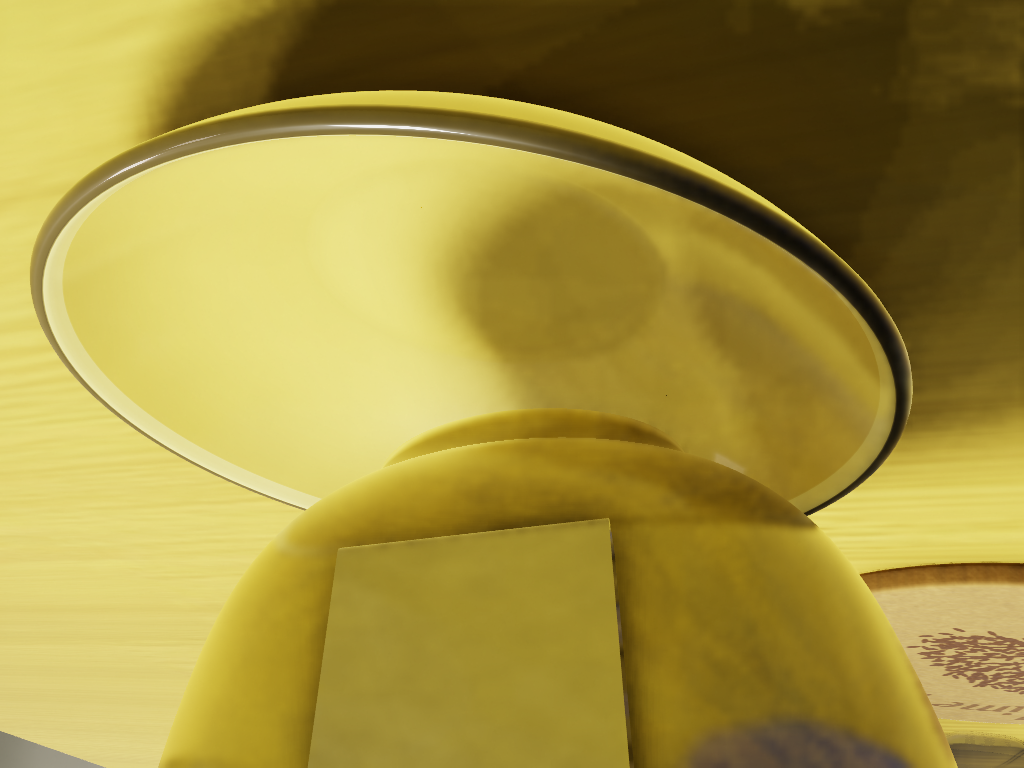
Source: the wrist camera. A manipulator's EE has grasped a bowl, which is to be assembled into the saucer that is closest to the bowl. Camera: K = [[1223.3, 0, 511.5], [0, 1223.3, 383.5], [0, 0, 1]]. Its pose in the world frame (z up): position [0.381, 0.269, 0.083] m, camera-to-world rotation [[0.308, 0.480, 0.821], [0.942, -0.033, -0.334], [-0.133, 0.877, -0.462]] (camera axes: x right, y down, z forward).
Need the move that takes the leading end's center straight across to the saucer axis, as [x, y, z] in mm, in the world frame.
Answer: [-2.5, -8.2, 0.0]

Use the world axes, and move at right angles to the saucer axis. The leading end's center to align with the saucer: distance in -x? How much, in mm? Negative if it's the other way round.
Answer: +2.5

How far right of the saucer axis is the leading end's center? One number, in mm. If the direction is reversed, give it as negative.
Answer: +8.5

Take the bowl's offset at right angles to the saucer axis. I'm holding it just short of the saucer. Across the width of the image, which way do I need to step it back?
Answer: To the left.

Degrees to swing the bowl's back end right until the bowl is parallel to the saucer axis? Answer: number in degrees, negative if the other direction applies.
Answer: -9.8

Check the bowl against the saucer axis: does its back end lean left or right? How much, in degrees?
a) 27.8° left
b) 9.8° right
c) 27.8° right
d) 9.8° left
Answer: b

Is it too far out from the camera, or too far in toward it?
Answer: Too far in toward the camera, 0.8 mm.

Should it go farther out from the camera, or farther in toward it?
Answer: Farther out from the camera, 0.8 mm.

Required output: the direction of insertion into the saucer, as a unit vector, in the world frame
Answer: [0.00, 0.00, -1.00]
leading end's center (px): (533, 476)
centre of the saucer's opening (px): (466, 402)
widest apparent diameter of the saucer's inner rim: 844 px
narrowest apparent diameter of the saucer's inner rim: 392 px
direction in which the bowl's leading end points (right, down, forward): [-0.04, -0.88, 0.47]
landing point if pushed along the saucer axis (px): (542, 411)
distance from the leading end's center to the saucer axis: 8.6 mm
